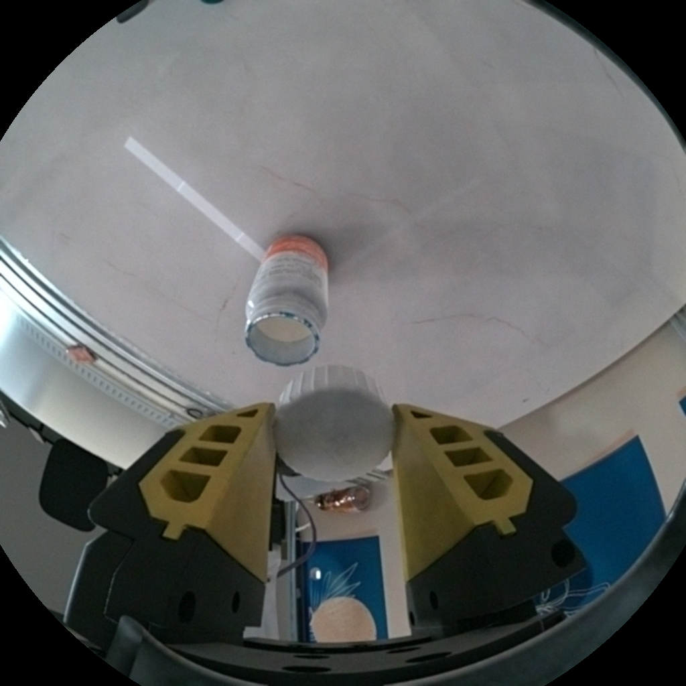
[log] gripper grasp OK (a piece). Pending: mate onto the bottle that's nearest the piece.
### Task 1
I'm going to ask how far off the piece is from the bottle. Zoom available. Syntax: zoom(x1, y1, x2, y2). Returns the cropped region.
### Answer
zoom(160, 190, 490, 520)
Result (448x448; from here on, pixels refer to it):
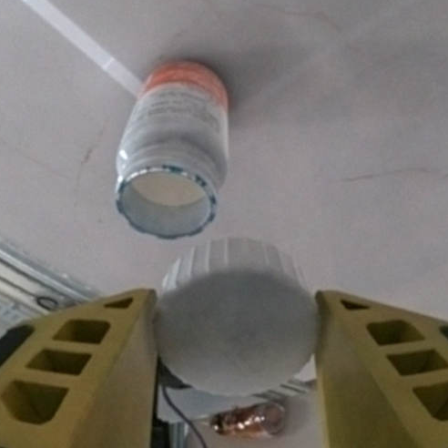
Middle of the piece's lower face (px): (235, 306)
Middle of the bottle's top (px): (165, 207)
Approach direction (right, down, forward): [-0.05, -0.71, 0.70]
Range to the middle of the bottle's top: 12.9 cm
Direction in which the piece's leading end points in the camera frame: [-0.06, -0.31, 0.95]
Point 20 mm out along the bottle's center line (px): (159, 253)
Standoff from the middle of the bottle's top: 38.8 mm
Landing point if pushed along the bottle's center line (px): (232, 206)
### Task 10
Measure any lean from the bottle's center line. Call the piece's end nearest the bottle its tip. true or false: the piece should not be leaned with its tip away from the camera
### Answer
true
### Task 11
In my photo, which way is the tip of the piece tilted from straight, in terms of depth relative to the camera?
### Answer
Away from the camera
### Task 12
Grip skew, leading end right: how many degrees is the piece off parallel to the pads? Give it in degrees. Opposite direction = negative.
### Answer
-1
